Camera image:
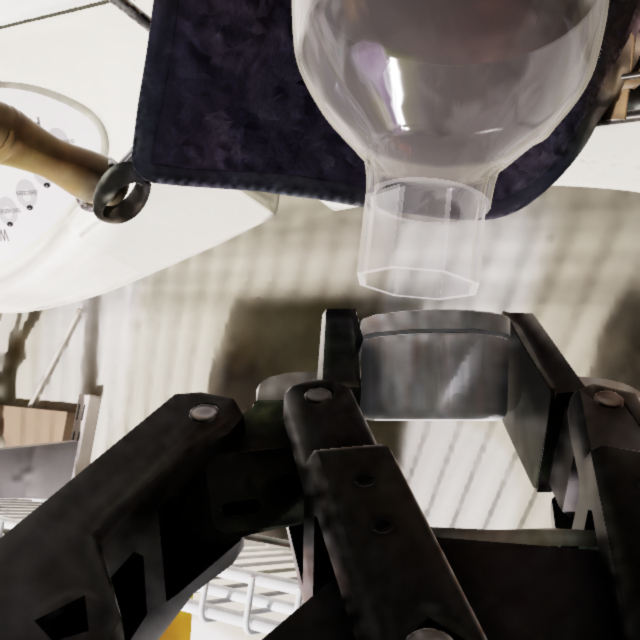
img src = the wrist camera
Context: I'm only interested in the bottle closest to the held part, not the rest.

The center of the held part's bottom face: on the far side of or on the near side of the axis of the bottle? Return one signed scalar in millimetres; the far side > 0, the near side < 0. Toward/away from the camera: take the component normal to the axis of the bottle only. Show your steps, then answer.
Leading end at x=433, y=320, bottle at x=417, y=284
Gap along the axis ≈ 6.7 mm
Pushed straight on, it lands at x=436, y=289
Its miss has a component of 3.3 px to the far side
Scale that way ≈ 1.2 px/mm
Offset = 3.3 / 1.2 = 2.8 mm
Answer: +2.8
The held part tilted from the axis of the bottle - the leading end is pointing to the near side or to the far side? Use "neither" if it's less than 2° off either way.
Near side
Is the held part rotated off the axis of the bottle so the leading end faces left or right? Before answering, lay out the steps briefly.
Leading end at x=433, y=320
20 mm back along its center line: x=435, y=417
If it were straight, that would be at x=424, y=416
The difference has a component of 11.2 px right
At about 4.93 px/mm, that's 11.2 / 4.93 = 2.3 mm
Its back end leans asin(2.3 / 20) = 7° that way, so its leading end points left
Answer: Left
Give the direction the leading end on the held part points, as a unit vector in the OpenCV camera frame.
[0.00, -0.99, 0.14]
